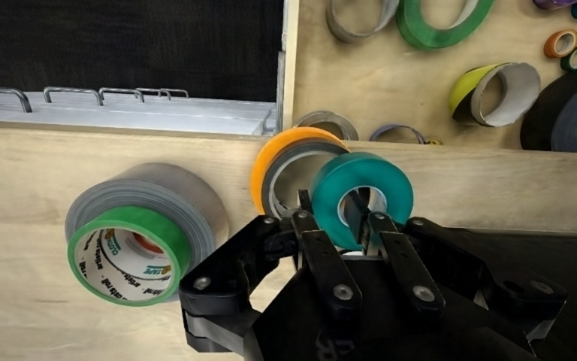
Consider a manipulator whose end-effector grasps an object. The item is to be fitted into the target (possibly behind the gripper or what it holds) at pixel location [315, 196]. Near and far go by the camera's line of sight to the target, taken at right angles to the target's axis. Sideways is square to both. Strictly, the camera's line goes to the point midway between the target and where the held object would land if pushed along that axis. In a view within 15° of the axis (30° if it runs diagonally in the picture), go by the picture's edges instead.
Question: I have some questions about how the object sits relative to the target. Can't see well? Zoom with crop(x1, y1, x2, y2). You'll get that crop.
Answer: crop(200, 0, 510, 310)
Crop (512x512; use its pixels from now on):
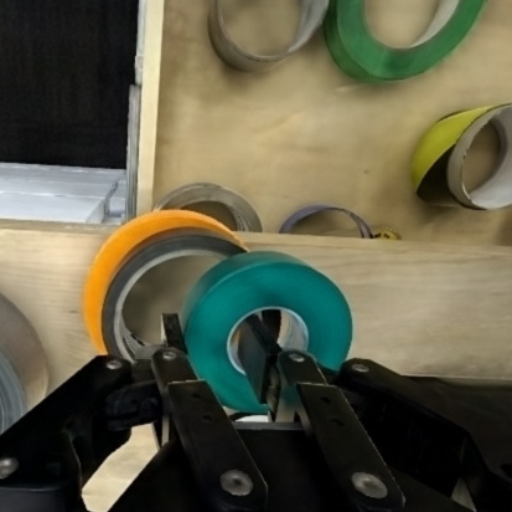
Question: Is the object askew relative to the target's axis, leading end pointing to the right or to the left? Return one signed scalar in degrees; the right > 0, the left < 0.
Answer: -1
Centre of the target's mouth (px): [190, 325]
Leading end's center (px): [254, 324]
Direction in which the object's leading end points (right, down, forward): [-0.01, -0.36, 0.93]
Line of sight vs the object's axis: 30 deg
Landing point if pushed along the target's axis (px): [246, 311]
